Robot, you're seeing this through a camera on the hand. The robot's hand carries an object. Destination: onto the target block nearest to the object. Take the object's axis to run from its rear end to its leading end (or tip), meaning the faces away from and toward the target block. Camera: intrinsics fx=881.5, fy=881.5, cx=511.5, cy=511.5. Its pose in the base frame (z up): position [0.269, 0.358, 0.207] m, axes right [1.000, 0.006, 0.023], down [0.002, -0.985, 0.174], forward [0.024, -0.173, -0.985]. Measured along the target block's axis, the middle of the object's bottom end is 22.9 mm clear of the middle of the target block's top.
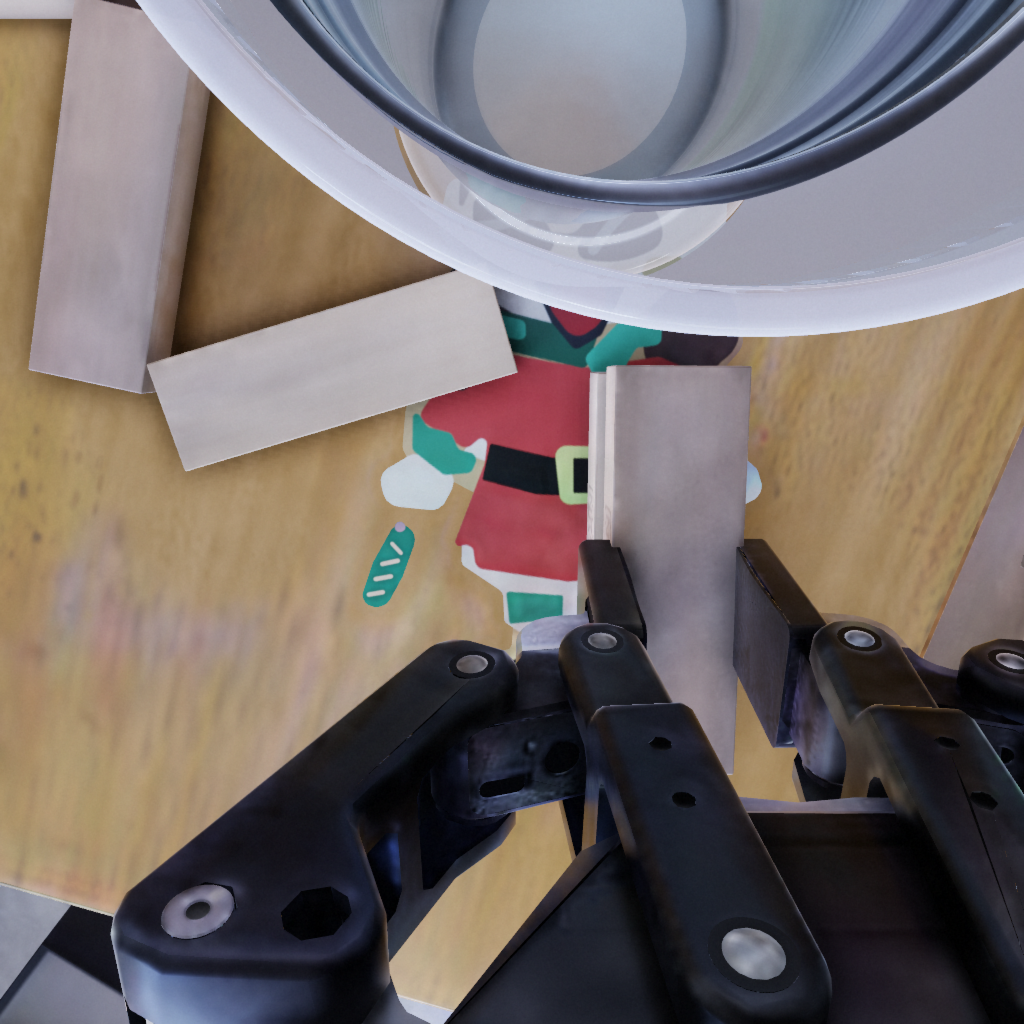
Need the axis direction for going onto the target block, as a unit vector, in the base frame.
[0.00, 0.00, -1.00]
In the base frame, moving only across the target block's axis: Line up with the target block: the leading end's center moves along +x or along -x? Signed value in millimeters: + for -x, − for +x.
-0.9
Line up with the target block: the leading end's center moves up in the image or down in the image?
Down
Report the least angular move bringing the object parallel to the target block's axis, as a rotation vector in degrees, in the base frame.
[1, 1, 0]
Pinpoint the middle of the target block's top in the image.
(647, 544)
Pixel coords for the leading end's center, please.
(663, 561)
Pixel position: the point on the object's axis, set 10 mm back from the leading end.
(672, 572)
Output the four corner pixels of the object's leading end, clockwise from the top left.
(606, 366), (731, 366), (716, 744), (598, 744)
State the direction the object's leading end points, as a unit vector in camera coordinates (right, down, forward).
[-0.01, -0.15, 0.99]
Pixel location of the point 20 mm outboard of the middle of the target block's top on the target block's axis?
(664, 564)
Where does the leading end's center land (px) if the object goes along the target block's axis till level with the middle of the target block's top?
(643, 538)
